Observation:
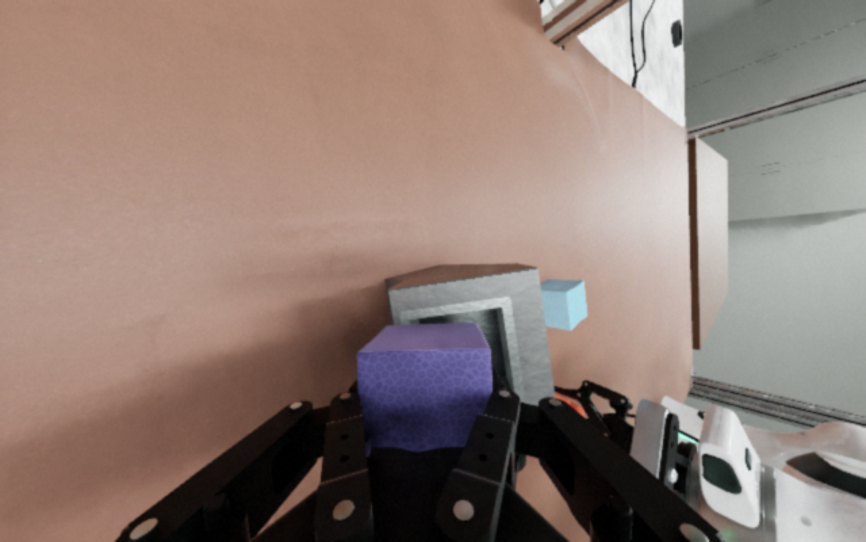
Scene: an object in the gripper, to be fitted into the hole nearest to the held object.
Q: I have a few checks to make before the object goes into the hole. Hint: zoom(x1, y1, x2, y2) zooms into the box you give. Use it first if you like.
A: zoom(340, 260, 600, 520)
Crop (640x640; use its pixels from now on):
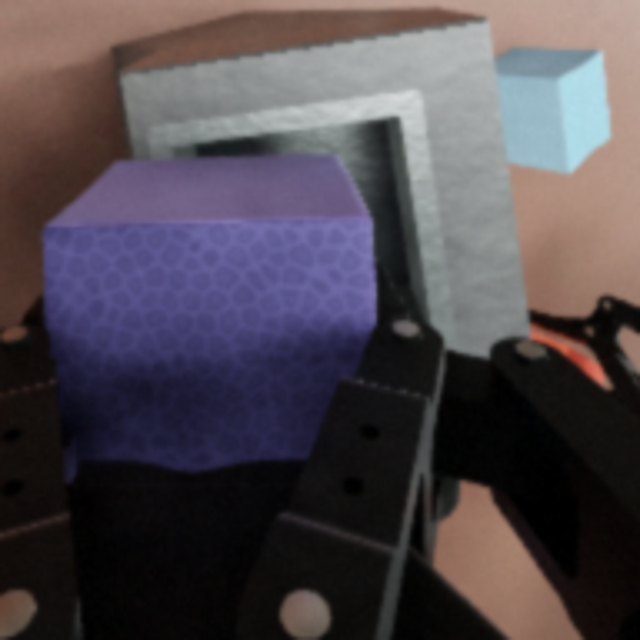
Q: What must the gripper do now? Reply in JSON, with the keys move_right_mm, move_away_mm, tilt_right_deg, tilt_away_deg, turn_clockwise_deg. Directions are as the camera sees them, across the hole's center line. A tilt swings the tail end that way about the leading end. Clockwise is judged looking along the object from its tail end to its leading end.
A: {"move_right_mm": 18.9, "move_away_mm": -7.8, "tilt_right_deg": -2, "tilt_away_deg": 5, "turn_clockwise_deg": -6}
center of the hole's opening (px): (301, 244)
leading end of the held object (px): (229, 269)
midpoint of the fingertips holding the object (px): (225, 270)
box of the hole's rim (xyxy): [171, 115, 433, 365]
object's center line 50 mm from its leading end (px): (216, 363)
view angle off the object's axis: 19.9 deg
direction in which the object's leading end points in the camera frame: [0.05, 0.02, 1.00]
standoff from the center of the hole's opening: 4.4 mm
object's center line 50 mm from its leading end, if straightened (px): (203, 385)
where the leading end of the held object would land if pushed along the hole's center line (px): (230, 262)
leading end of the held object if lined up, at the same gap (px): (301, 250)
